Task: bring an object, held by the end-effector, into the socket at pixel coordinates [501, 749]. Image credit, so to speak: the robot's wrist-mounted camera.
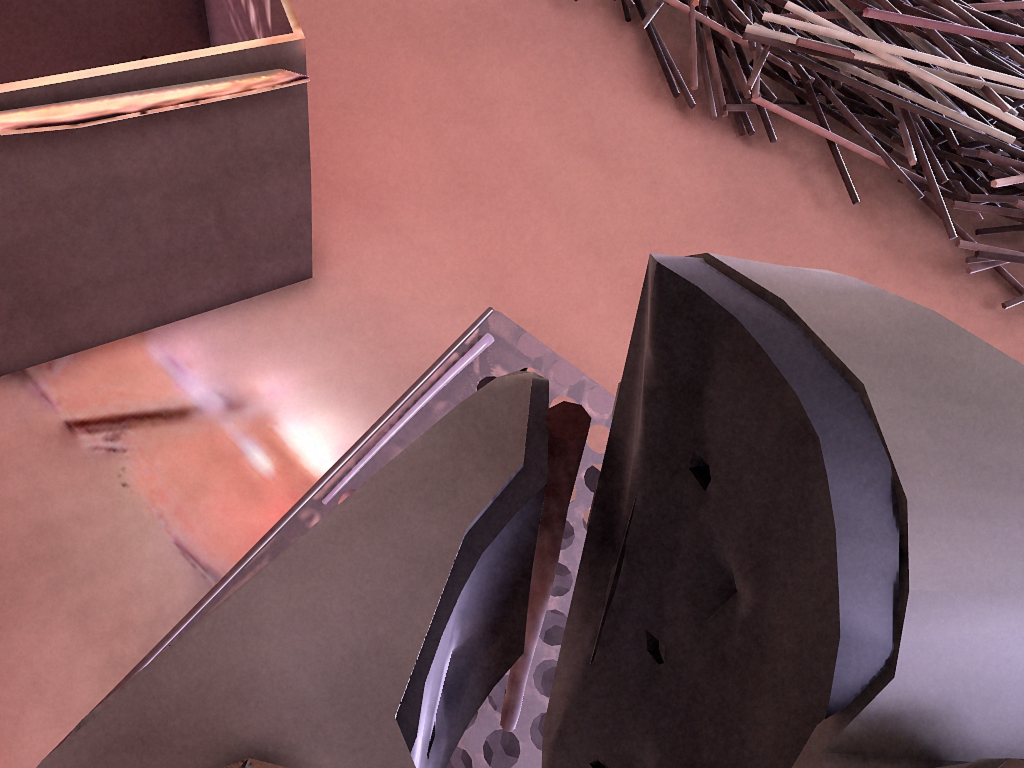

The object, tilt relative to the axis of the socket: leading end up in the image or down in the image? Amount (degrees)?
down, 7°

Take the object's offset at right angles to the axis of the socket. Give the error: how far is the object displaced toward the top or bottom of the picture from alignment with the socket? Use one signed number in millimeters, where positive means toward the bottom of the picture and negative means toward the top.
-4.5 mm

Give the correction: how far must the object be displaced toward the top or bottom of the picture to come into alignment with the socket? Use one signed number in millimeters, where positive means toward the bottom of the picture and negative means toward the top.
+4.5 mm

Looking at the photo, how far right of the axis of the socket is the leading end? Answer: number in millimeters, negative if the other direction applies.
-0.5

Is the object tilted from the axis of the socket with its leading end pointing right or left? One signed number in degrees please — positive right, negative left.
7

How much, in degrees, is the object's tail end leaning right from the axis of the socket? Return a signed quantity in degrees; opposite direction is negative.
-7

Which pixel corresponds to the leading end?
(508, 723)

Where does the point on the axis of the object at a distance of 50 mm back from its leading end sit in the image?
(521, 656)

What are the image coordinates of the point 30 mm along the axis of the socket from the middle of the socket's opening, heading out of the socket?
(528, 743)

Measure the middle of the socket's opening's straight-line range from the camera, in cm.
18.5 cm

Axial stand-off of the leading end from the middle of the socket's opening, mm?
Unclear from nearly end-on: probably 0 to 16 mm. A look from the side would settle it.

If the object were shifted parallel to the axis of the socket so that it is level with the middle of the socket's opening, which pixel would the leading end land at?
(499, 726)

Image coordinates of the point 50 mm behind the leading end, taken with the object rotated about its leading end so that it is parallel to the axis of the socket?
(564, 701)
